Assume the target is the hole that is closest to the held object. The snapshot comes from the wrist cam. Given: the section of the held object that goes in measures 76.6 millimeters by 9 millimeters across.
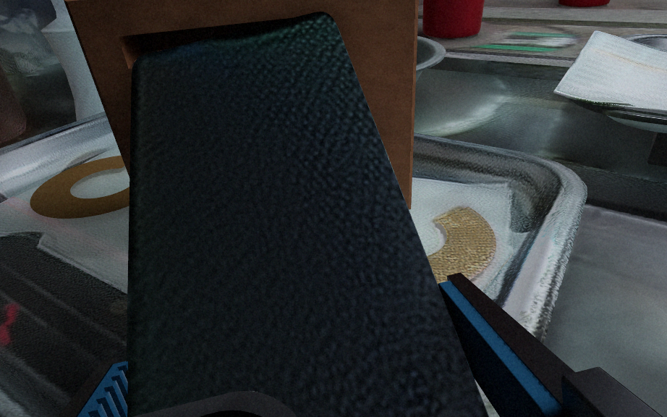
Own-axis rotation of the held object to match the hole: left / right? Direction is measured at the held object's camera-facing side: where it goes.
right

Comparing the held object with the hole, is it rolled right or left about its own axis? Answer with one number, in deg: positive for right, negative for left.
-7

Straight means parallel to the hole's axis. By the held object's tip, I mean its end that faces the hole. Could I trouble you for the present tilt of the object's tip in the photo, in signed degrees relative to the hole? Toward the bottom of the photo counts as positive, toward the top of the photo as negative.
-26°

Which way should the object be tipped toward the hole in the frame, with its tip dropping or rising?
dropping

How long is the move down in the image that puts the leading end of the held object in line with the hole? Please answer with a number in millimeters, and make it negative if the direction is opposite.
2

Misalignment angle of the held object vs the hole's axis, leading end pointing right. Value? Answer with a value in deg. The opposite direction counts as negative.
-3

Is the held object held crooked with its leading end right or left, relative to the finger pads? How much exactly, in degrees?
0°

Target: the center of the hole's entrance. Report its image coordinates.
(225,41)

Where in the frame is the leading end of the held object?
(235,41)

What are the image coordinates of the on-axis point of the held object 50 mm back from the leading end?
(252,139)

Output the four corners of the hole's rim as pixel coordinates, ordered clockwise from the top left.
(118,36), (322,14), (324,46), (128,68)

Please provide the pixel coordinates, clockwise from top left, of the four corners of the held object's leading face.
(138,53), (324,8), (327,29), (149,72)

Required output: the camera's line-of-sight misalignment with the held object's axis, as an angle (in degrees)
36°

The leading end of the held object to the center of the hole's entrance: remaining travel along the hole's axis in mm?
Hard to tell when looking along the axis: roughly 7 to 28 mm. A side view would settle it.

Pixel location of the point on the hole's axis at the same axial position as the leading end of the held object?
(225,47)

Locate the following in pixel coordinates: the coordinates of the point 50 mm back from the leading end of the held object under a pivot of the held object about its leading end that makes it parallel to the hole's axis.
(235,75)

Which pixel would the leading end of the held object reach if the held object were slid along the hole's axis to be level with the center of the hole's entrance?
(235,35)

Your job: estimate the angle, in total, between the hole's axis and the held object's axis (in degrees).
26°
